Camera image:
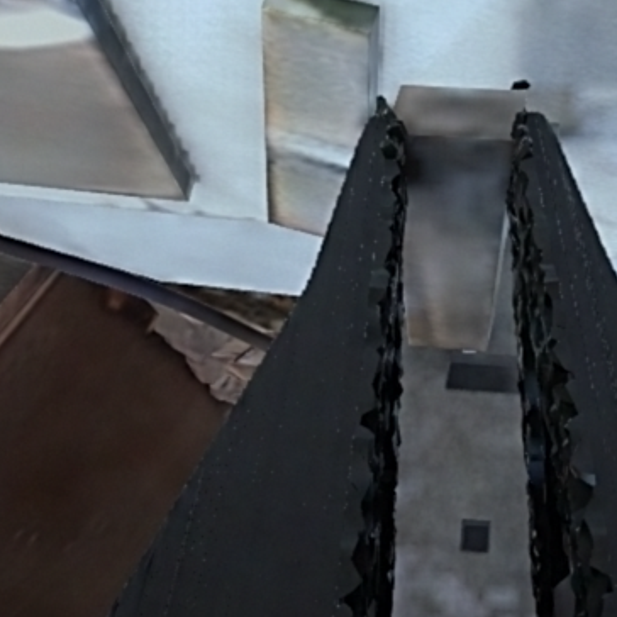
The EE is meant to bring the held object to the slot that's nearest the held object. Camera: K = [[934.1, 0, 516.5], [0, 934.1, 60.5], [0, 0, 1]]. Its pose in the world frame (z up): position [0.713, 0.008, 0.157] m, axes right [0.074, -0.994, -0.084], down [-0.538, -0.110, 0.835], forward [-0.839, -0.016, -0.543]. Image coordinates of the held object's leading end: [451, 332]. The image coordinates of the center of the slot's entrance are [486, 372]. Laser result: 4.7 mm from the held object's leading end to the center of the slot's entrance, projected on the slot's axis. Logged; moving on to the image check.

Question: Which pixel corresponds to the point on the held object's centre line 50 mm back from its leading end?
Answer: [452, 256]
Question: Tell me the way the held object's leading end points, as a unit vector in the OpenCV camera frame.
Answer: [-0.06, 0.53, 0.85]
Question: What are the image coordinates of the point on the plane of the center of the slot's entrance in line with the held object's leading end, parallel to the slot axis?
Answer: [451, 338]
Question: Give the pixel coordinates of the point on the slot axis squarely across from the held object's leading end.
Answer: [487, 367]
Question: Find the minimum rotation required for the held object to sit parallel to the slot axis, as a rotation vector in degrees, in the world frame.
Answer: [0, 1, -1]
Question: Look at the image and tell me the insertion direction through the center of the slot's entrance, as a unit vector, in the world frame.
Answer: [-1.00, 0.00, 0.00]
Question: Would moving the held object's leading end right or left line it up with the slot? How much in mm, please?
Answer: right, 9 mm
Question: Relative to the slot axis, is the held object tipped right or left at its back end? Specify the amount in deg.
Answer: left, 1 degree
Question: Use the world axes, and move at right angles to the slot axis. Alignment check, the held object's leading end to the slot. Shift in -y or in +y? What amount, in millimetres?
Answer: -y, 9 mm
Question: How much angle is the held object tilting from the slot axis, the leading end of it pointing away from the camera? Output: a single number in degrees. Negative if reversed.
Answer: 1
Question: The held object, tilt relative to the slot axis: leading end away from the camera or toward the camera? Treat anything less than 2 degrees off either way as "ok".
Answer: ok
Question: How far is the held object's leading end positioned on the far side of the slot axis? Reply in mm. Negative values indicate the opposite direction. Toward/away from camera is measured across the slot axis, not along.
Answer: 7
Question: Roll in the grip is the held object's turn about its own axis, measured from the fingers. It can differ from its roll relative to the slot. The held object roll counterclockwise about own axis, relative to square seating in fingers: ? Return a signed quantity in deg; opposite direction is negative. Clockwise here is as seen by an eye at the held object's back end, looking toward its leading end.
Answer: -9
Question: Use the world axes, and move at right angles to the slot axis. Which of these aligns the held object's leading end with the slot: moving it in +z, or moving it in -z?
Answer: +z
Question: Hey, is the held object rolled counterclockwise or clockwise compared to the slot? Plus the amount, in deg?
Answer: clockwise, 3 degrees
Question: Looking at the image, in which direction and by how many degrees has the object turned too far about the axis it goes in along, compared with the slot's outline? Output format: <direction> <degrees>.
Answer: clockwise 3
